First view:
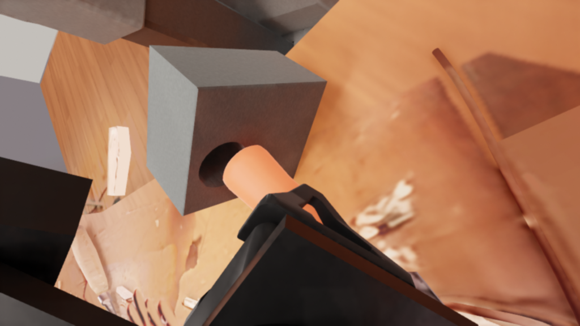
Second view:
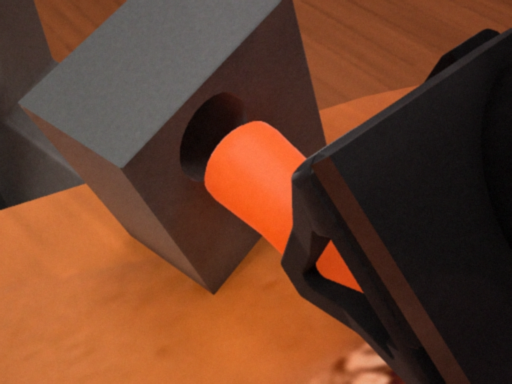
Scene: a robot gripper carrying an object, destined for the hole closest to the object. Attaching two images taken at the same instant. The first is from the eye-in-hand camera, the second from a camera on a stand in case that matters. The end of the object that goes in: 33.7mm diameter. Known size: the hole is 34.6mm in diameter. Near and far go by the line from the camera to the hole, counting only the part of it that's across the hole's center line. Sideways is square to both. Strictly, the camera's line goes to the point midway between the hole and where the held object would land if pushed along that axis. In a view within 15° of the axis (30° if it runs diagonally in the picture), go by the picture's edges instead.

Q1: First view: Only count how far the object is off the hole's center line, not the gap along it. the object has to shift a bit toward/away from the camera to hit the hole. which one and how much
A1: toward, 5.3 mm
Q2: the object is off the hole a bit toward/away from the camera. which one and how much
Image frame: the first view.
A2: away, 5.3 mm
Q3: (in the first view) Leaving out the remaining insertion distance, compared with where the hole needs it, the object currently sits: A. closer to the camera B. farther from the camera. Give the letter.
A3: B
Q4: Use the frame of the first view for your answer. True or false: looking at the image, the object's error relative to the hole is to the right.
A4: True
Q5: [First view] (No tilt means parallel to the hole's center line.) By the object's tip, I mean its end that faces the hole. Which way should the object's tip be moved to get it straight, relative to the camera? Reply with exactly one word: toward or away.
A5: away
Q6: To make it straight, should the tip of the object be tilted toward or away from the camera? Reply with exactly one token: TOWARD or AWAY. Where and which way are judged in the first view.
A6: AWAY
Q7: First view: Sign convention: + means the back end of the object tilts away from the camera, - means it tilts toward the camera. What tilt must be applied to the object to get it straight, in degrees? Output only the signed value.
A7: -12
